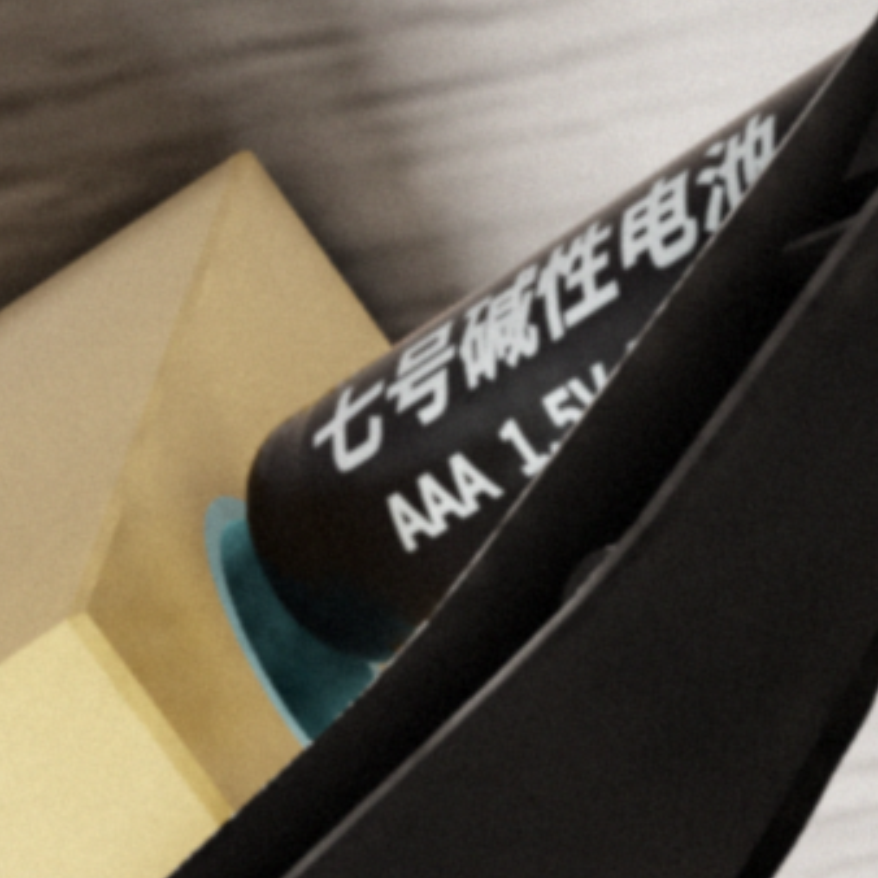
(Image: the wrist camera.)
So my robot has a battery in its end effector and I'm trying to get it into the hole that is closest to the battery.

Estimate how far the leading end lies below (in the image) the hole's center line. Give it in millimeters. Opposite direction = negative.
-3.1
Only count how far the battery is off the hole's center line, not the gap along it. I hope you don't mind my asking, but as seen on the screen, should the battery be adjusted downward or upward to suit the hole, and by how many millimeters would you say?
Downward, 3.1 mm
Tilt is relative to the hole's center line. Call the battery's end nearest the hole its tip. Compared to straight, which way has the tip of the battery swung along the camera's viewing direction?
Away from the camera
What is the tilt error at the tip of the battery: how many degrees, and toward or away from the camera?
26° away from the camera
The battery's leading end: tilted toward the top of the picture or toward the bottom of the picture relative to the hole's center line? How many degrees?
1° up
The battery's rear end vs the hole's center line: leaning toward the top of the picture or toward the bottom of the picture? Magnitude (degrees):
1° down
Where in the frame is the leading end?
(338, 544)
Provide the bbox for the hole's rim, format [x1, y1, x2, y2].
[220, 519, 403, 799]
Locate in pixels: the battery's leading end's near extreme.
(258, 594)
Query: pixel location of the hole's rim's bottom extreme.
(396, 796)
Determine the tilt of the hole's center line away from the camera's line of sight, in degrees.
73
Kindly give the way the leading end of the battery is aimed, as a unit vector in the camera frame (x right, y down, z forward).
[-0.71, 0.53, 0.46]
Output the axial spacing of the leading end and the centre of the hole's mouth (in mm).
3.1
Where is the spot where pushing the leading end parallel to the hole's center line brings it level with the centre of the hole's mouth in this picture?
(272, 588)
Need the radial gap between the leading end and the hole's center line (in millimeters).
3.1
